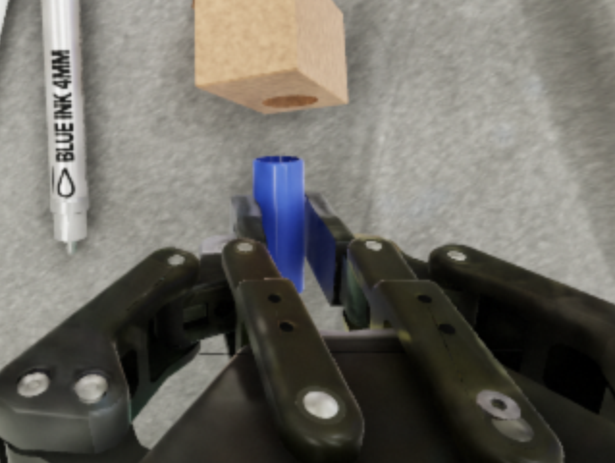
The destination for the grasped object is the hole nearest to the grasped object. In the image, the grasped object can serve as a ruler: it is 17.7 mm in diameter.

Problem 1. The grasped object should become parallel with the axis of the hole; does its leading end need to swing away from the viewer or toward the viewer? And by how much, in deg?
Away, 14 degrees
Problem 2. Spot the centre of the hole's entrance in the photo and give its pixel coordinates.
x=289, y=101
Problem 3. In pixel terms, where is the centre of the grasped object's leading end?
x=277, y=159
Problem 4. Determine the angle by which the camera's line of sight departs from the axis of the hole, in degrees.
78 degrees
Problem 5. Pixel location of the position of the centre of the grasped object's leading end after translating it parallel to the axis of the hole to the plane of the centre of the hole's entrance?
x=275, y=101
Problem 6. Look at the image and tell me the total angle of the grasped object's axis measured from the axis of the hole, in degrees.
14 degrees
